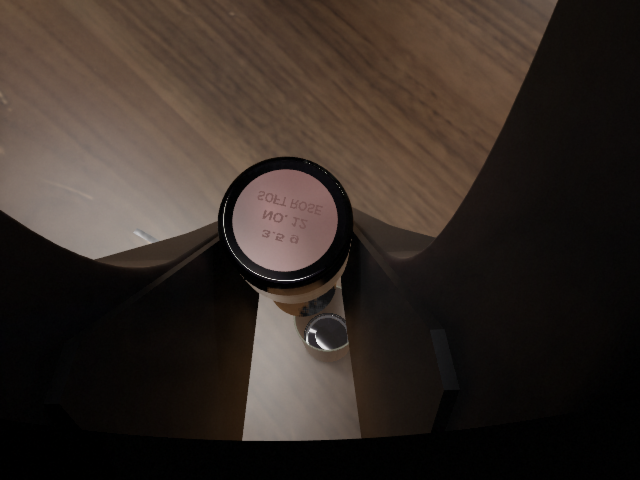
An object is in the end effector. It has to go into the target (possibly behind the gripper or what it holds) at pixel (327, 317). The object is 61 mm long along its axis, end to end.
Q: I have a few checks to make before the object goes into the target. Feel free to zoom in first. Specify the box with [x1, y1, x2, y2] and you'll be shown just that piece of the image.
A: [210, 190, 400, 380]
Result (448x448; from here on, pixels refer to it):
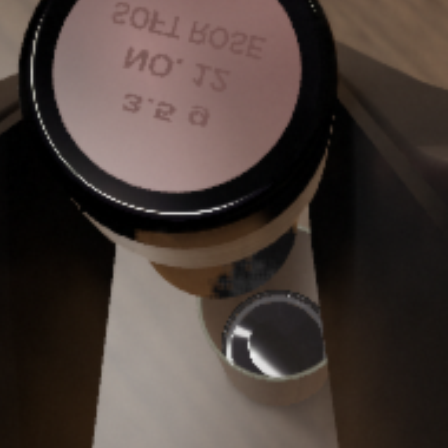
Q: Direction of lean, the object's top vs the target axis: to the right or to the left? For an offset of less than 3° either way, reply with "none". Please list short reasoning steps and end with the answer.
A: Leading end at [217, 219]
50 mm back along its center line: [187, 109]
If it were straight, that would be at [183, 74]
The difference has a component of 4.8 px to the right
At about 15.43 px/mm, that's 4.8 / 15.43 = 0.3 mm
Its top leans asin(0.3 / 50) = 0° that way
Answer: none
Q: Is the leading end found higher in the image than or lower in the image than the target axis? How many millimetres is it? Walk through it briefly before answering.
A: Leading end at [217, 219], target at [276, 300]
Gap along the axis ≈ 28.9 mm
Pushed straight in, it lands at [228, 264]
Its miss has a component of 35.5 px toward the top of the picture
Scale that way ≈ 8.37 px/mm
Offset = 35.5 / 8.37 = 4.2 mm
Answer: higher, 4.2 mm
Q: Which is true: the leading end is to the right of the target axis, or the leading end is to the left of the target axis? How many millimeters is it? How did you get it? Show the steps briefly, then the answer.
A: Leading end at [217, 219], target at [276, 300]
Gap along the axis ≈ 28.9 mm
Pushed straight in, it lands at [228, 264]
Its miss has a component of 48.1 px to the left
Scale that way ≈ 8.4 px/mm
Offset = 48.1 / 8.4 = 5.7 mm
Answer: left, 5.7 mm
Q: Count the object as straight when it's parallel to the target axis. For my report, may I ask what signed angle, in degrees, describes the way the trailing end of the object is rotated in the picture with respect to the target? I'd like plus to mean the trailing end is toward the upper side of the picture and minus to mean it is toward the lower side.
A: -3°
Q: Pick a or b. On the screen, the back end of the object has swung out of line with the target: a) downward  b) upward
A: a
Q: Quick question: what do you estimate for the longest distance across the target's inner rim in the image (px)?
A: 151 px
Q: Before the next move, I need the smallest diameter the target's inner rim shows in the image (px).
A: 149 px
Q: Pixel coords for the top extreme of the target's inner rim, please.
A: [276, 225]
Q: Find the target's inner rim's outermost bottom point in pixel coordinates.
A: [276, 376]
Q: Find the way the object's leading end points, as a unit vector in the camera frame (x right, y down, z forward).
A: [0.01, 0.21, 0.98]
